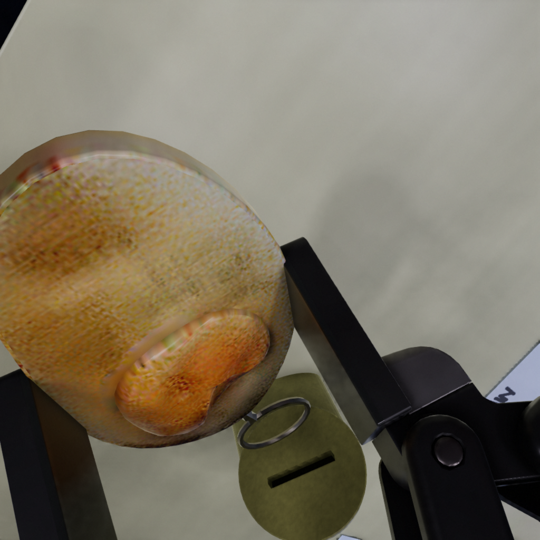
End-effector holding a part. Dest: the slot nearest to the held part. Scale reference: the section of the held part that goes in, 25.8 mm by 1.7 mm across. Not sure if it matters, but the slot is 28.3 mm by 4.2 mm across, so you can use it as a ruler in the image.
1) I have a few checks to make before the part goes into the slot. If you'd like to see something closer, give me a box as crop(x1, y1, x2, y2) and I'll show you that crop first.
crop(130, 250, 390, 510)
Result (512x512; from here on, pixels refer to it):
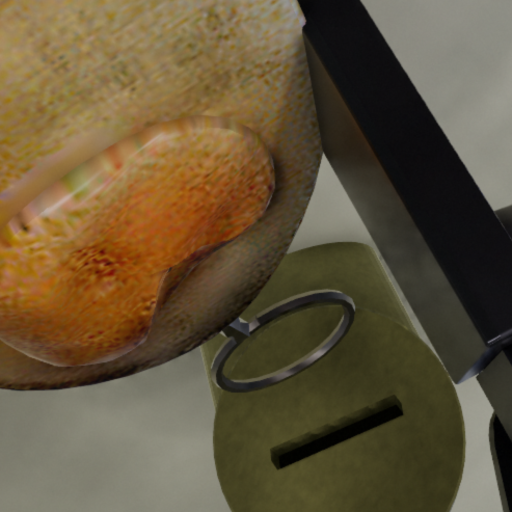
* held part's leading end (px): [299, 368]
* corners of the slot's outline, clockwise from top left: [267, 449], [396, 393], [405, 413], [274, 471]
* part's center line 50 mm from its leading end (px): [228, 242]
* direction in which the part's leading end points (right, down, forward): [0.21, 0.60, 0.77]
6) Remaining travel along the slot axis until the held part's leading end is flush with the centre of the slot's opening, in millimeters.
Unclear when looking along the axis: about 15 to 36 mm. A side view would settle it.
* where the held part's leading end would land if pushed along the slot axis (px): [319, 400]
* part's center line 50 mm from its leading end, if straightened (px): [251, 290]
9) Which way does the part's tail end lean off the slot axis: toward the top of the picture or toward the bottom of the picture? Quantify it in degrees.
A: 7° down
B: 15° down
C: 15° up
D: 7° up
D
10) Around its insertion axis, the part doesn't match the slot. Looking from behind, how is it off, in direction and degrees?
Counter-clockwise by 6°
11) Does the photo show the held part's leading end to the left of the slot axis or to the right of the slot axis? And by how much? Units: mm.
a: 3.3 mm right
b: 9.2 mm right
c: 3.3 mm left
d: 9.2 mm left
c
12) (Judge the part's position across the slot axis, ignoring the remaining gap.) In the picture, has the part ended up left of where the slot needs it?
Yes
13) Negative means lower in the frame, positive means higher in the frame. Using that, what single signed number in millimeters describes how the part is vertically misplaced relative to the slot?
+5.9 mm
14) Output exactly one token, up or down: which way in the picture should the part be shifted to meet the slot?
down
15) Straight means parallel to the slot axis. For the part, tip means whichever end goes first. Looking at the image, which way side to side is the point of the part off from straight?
Right
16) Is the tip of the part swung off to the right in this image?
Yes.
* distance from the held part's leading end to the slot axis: 6.8 mm
